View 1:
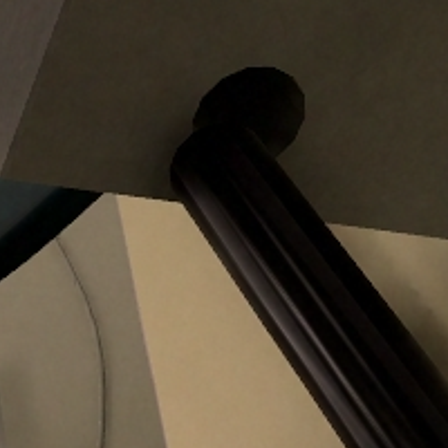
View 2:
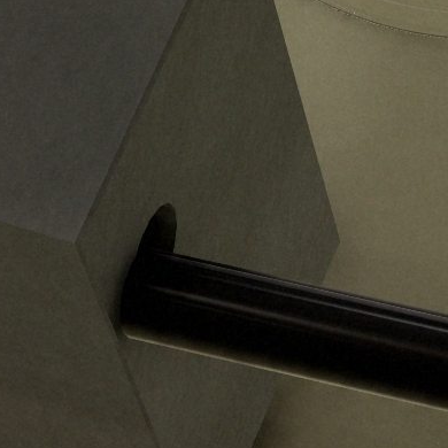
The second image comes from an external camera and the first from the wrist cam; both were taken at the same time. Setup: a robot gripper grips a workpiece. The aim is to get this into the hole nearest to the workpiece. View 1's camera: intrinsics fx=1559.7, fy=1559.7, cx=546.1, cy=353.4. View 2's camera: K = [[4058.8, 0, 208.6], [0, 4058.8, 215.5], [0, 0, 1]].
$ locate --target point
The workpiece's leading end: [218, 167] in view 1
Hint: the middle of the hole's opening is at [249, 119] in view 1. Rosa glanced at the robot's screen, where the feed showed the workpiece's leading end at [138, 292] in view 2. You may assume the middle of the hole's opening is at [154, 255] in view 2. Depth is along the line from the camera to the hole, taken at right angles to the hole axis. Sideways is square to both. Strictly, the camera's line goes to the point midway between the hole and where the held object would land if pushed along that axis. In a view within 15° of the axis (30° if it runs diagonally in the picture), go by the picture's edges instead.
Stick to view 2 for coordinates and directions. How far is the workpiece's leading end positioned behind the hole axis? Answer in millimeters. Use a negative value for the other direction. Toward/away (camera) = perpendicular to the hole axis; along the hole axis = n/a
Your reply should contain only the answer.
-4.2
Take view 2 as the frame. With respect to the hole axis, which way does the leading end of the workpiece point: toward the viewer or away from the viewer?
Away
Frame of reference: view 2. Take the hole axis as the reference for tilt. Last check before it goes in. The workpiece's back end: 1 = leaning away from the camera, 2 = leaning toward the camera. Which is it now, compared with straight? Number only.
2
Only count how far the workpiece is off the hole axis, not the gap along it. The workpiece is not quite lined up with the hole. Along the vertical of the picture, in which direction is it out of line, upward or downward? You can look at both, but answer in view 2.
Downward
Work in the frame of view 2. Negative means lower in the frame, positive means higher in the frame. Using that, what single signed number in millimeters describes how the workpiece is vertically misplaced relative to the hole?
-5.0 mm
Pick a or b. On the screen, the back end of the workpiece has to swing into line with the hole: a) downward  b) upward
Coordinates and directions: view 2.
a
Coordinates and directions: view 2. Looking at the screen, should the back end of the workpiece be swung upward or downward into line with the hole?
downward
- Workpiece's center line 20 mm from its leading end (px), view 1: [285, 260]
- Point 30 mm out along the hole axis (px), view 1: [368, 273]
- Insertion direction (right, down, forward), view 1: [-0.52, -0.61, 0.59]
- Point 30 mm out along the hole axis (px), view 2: [374, 321]
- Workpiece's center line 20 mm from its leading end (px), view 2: [286, 326]
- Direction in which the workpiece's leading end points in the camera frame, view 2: [-0.92, -0.20, 0.34]
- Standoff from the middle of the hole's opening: 0.9 mm
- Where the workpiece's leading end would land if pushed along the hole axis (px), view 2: [132, 290]
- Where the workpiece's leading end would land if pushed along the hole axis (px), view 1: [215, 163]
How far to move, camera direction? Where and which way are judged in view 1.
2.2 mm toward the camera.
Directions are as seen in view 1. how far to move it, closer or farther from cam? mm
closer, 2.2 mm
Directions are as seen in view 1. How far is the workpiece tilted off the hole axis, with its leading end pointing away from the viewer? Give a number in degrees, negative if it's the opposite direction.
4.3
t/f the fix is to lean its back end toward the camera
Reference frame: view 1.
false
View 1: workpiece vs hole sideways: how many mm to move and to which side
6.1 mm, right
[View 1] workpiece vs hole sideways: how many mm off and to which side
6.1 mm, left
